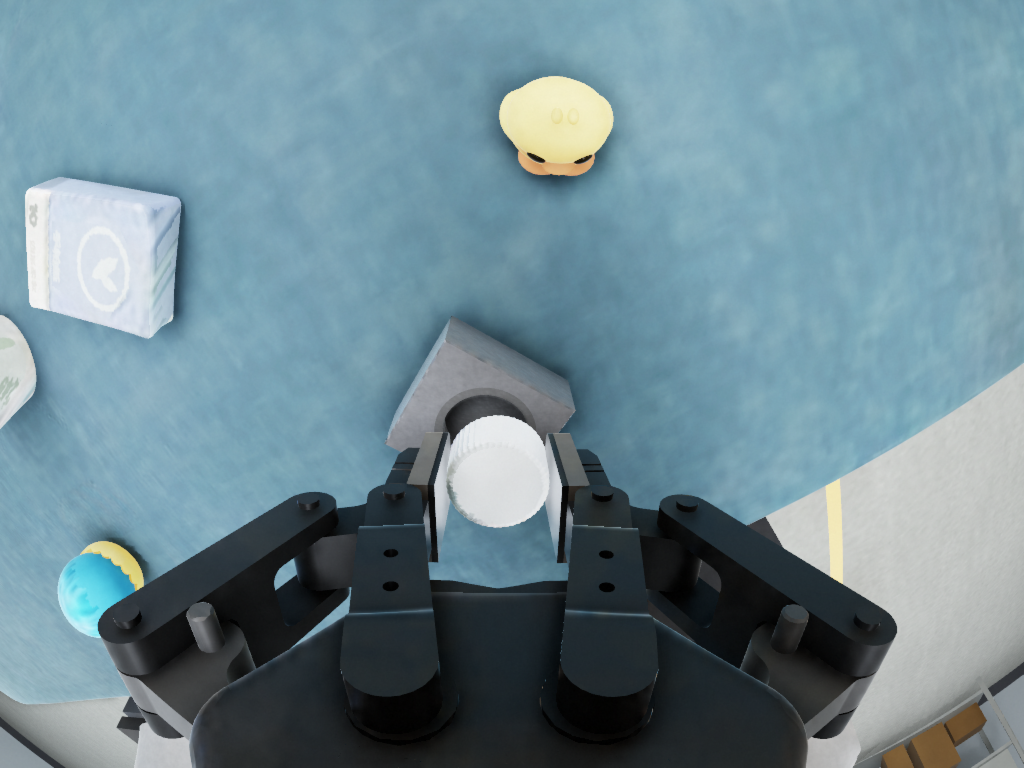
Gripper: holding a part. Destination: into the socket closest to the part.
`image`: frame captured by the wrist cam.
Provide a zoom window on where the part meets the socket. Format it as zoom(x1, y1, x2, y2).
zoom(370, 280, 610, 520)
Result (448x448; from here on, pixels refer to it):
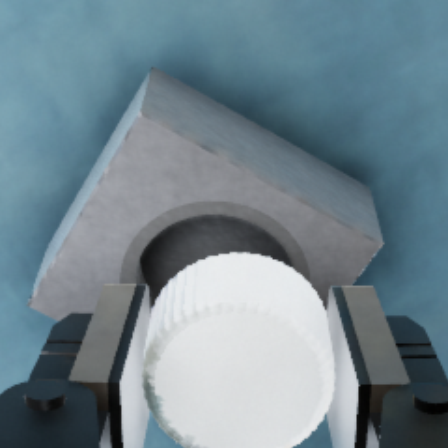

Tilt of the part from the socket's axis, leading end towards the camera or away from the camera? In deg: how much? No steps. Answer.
7° away

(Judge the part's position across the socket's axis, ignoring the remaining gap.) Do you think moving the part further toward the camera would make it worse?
Yes

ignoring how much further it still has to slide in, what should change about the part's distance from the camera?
make it farther

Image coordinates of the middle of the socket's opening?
[214, 286]

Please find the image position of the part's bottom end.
[238, 334]

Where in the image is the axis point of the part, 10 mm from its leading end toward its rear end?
[238, 364]

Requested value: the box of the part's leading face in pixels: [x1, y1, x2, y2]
[148, 251, 328, 411]

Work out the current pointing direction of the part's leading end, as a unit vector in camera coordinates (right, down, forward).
[-0.02, -0.33, 0.94]

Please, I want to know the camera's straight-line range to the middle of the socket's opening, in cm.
18.7 cm

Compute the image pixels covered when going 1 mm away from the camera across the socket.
4.5

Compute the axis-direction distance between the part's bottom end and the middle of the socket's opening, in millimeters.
25.5

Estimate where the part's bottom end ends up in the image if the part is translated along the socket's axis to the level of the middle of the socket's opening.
[239, 257]
